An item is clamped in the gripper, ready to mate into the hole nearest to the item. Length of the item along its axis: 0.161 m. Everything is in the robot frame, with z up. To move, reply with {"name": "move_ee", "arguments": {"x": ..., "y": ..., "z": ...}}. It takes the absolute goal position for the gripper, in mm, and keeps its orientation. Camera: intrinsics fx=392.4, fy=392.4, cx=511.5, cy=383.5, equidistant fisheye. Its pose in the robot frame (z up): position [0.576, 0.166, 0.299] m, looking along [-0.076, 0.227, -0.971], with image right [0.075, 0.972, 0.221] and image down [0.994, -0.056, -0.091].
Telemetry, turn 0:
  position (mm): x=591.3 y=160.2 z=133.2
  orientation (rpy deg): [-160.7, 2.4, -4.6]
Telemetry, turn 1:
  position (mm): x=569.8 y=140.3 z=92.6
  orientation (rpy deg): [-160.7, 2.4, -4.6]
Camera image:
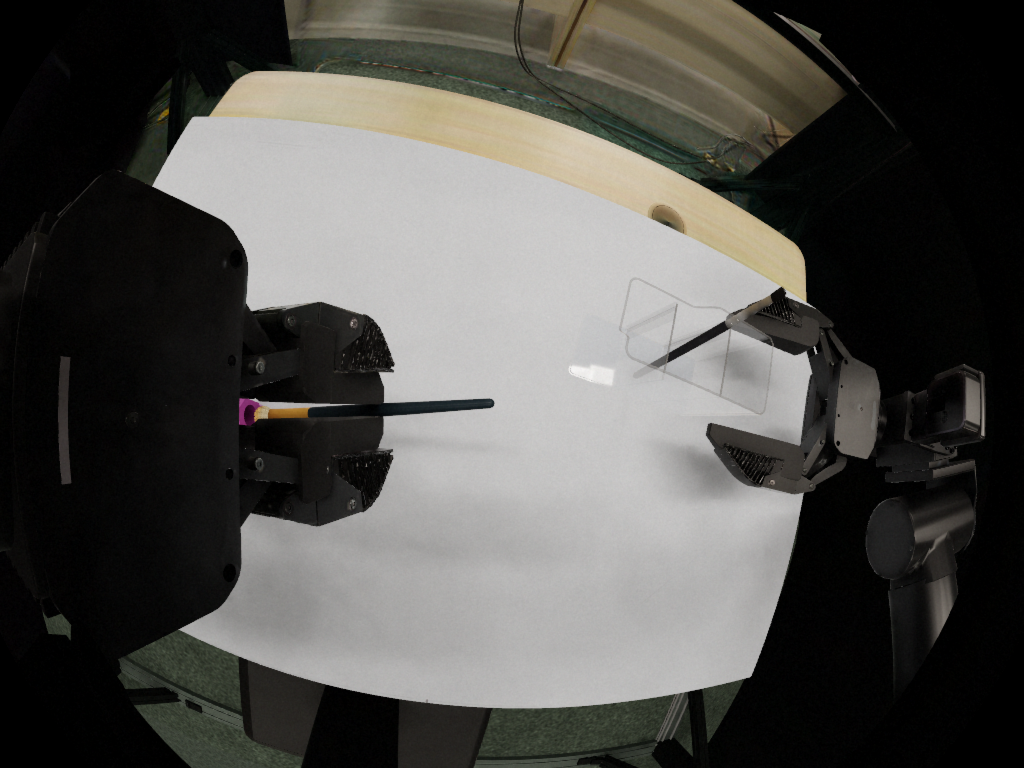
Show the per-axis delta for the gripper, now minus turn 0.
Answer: x=-21.5 y=-19.9 z=-40.6
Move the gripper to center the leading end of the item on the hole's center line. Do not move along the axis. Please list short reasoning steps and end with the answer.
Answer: Now at x=569.8 y=140.3 z=92.6
Move by x=-0.3 y=-1.6 z=3.2
x: 569.8 - 0.3 = 569.5
y: 140.3 - 1.6 = 138.7
z: 92.6 + 3.2 = 95.8
Final answer: {"name": "move_ee", "arguments": {"x": 569.5, "y": 138.7, "z": 95.8}}
